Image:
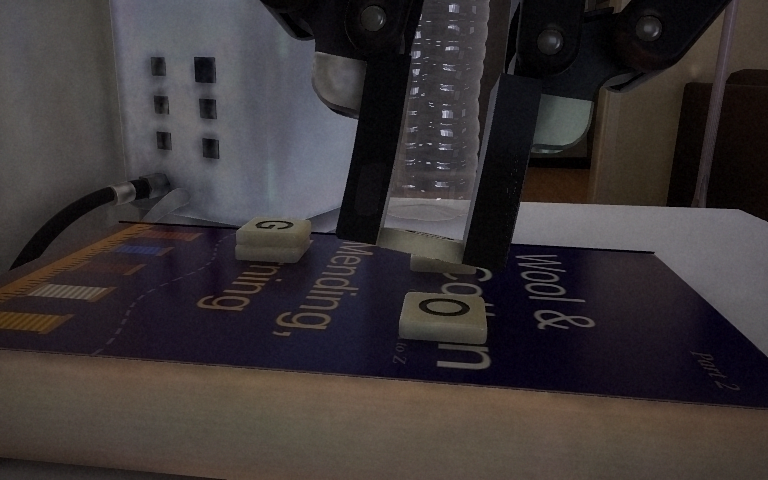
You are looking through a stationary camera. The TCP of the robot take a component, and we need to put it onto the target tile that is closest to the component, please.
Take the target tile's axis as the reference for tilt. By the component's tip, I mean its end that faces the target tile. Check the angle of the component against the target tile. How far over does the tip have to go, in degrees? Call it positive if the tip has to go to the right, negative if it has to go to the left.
+8°
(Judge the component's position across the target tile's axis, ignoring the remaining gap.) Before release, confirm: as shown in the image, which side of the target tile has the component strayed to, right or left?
Left
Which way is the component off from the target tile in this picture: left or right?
left
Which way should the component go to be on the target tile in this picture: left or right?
right
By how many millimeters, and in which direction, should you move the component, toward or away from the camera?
1 mm toward the camera
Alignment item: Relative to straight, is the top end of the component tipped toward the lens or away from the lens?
The top end is tipped 13° away from the lens.
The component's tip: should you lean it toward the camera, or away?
away
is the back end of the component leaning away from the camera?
yes
